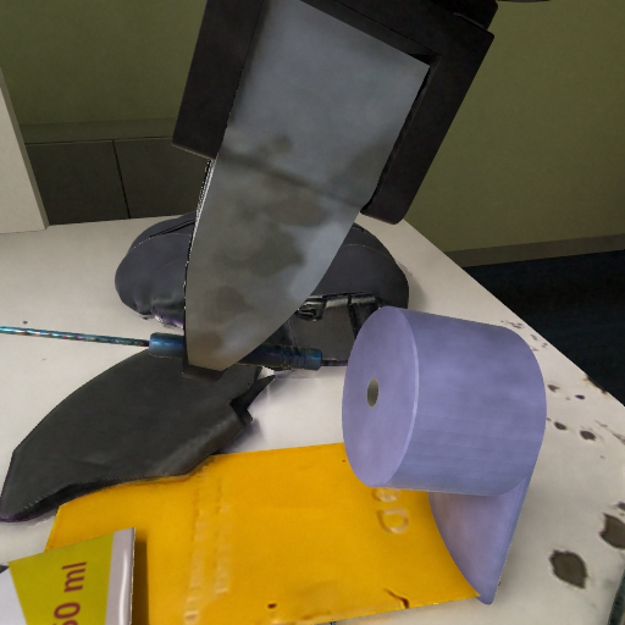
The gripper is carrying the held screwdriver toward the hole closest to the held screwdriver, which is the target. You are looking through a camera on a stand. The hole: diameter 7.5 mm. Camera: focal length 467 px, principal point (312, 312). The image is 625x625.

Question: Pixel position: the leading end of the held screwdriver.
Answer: (319, 359)
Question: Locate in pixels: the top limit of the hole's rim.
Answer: (374, 379)
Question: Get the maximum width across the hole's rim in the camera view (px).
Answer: 27 px
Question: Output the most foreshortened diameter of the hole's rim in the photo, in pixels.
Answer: 11 px
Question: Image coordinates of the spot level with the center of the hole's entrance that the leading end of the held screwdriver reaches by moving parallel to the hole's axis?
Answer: (370, 367)
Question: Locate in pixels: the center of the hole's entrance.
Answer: (372, 392)
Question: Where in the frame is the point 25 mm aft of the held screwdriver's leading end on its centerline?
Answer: (229, 351)
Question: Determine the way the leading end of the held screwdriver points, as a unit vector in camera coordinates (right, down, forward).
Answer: [0.96, 0.12, 0.25]
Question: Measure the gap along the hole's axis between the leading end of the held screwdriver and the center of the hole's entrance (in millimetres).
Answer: 15.4 mm
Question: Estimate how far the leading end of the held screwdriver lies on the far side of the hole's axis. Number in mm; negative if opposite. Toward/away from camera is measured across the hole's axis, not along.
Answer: +3.6
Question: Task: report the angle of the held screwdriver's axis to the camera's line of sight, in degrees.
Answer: 74°
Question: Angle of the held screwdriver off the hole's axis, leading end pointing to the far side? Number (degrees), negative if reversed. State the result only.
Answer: -1
